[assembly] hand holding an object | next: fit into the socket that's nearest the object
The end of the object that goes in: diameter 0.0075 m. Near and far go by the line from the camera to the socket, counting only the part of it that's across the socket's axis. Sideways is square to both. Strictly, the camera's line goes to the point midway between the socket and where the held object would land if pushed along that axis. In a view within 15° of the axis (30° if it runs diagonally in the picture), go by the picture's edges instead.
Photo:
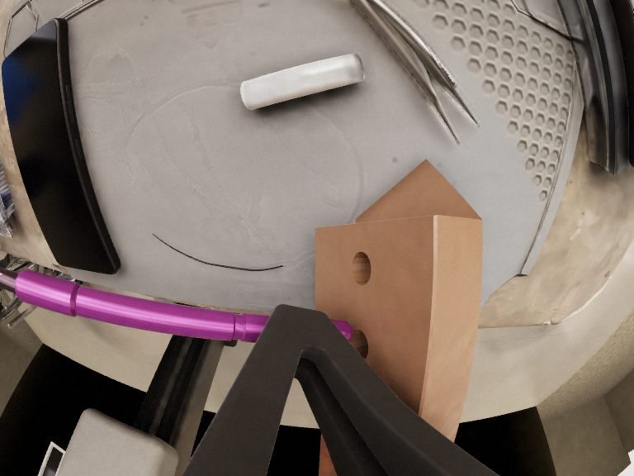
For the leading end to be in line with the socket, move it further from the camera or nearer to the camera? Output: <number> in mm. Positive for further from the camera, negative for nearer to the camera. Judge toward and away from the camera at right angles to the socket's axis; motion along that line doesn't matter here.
-0.1
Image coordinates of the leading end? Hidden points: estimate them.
[348, 332]
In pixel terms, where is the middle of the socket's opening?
[359, 344]
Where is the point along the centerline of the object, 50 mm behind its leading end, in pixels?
[170, 318]
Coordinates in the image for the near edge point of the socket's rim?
[368, 343]
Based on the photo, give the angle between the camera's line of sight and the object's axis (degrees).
57 degrees
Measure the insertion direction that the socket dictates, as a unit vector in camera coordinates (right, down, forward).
[0.90, 0.01, 0.43]
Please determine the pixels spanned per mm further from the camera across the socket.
1.7
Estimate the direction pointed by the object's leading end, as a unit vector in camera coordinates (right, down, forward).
[0.89, 0.17, 0.42]
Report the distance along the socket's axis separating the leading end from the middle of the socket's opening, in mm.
2.9 mm
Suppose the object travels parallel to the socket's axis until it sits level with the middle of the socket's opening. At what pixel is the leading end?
[356, 330]
